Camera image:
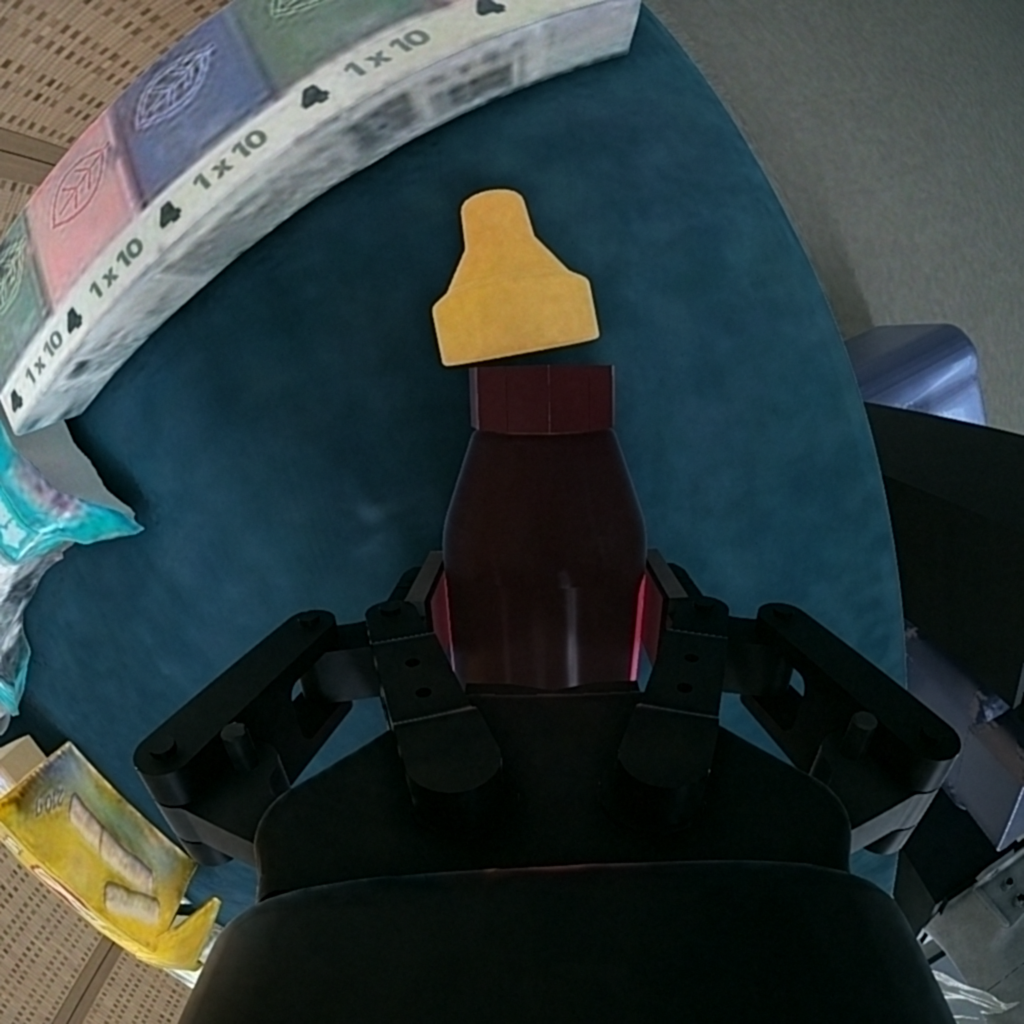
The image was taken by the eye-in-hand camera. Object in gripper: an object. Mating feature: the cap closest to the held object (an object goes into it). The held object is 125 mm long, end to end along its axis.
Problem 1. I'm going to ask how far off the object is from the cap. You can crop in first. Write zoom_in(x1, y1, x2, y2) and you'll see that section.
zoom_in(200, 220, 800, 820)
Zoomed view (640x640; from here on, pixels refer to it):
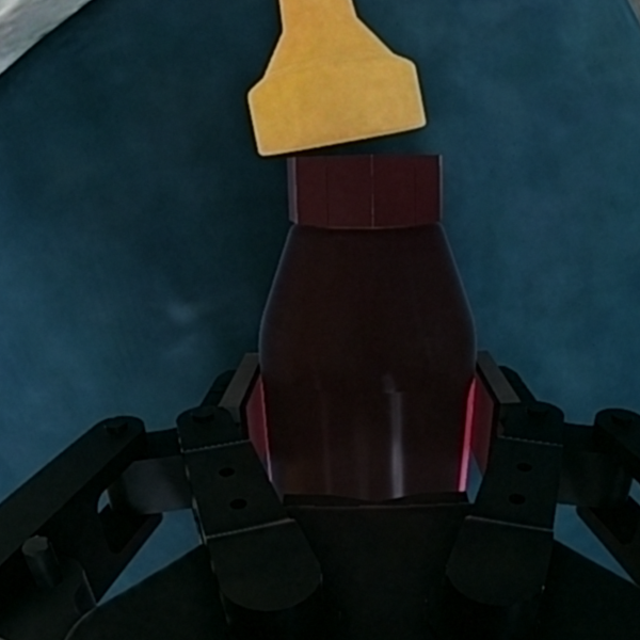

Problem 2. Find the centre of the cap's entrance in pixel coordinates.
x=342, y=139

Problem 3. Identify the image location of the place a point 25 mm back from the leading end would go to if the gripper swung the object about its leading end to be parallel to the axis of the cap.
x=383, y=255

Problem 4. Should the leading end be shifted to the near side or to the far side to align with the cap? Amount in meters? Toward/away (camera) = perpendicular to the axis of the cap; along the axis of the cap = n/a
Hard to tell from this view: somewhere between 0.0060 m to the near side and 0.0210 m to the far side. I'd look again from closer, or from another side.

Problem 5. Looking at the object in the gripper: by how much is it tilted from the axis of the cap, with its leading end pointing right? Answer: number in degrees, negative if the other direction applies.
9.2

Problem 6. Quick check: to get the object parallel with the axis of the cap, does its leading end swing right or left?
left

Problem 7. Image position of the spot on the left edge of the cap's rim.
x=268, y=154

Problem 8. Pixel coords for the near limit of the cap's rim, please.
x=340, y=136

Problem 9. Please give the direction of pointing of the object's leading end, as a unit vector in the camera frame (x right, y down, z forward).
[-0.03, -0.96, -0.28]

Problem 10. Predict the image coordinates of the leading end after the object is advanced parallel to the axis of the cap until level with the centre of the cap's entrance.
x=361, y=134

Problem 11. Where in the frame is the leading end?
x=365, y=155

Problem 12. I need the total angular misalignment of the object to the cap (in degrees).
9.2°
